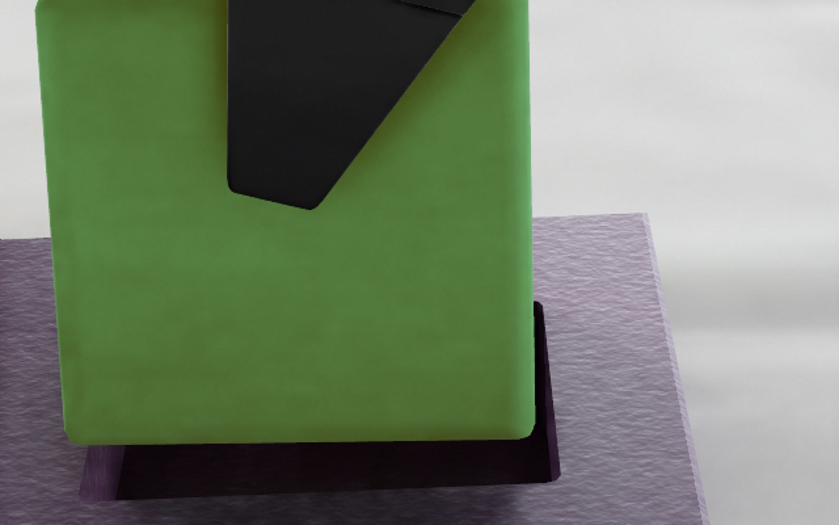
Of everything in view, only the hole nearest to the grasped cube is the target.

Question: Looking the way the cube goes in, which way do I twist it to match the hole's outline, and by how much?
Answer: Counterclockwise, 2°
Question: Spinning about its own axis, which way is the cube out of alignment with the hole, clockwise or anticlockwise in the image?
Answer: It's out clockwise.
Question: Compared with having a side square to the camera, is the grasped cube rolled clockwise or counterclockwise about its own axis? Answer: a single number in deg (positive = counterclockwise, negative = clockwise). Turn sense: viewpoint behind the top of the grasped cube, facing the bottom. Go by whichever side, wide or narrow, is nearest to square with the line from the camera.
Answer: -4
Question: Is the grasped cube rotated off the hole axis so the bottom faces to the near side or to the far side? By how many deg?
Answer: near side, 1 deg
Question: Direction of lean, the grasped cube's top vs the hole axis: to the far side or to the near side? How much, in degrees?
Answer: far side, 1 deg
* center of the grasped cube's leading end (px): [312, 358]
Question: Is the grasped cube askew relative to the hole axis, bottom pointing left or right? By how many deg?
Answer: left, 1 deg
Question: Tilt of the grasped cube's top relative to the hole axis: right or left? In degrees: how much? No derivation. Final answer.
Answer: right, 1 deg
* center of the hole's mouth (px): [324, 394]
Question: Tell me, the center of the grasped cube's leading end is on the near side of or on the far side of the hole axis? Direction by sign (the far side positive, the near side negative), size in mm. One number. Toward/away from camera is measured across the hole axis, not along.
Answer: 3.8
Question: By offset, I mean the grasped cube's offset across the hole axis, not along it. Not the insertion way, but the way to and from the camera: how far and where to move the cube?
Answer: 3.8 mm closer to the camera
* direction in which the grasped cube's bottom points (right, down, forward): [0.03, 0.94, 0.35]
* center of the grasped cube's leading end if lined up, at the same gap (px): [322, 369]
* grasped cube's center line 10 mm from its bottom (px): [309, 289]
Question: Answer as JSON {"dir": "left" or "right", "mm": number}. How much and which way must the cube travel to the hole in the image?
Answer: {"dir": "right", "mm": 1.3}
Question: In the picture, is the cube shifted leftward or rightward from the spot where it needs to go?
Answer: It's shifted leftward.
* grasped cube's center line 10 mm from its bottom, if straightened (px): [308, 290]
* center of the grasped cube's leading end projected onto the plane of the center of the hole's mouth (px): [314, 383]
